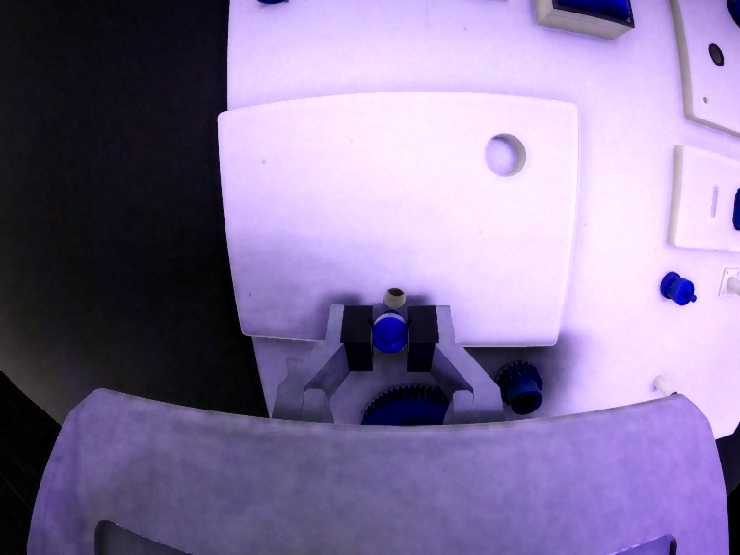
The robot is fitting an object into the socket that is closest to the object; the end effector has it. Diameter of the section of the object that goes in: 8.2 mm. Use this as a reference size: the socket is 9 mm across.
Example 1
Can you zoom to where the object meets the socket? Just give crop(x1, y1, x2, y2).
crop(330, 270, 440, 380)
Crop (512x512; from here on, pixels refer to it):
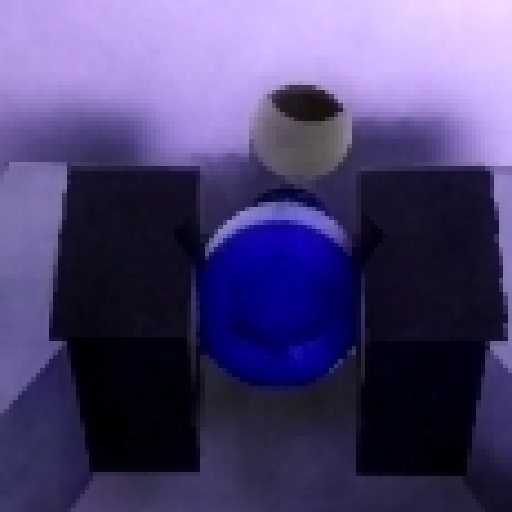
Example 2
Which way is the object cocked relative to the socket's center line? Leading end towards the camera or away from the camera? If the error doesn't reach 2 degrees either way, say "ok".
away
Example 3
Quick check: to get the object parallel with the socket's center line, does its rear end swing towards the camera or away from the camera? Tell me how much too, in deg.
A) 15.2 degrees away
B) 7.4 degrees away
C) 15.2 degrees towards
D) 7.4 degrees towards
A
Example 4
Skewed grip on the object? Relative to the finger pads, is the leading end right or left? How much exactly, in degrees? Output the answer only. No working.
right, 0.8 degrees
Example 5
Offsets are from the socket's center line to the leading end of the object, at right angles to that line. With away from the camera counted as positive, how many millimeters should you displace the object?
-8.8 mm
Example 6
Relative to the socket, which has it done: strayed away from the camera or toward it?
away
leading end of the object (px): (288, 231)
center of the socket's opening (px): (300, 133)
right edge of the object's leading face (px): (333, 239)
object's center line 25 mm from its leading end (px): (281, 292)
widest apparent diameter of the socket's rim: 99 px
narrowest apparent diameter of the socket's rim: 93 px
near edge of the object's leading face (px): (296, 186)
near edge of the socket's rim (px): (308, 86)
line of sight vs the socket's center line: 22.4 degrees
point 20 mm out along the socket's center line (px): (282, 229)
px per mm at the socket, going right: 11.1
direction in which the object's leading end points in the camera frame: [0.08, -0.07, 0.99]
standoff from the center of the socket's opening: 2.1 mm
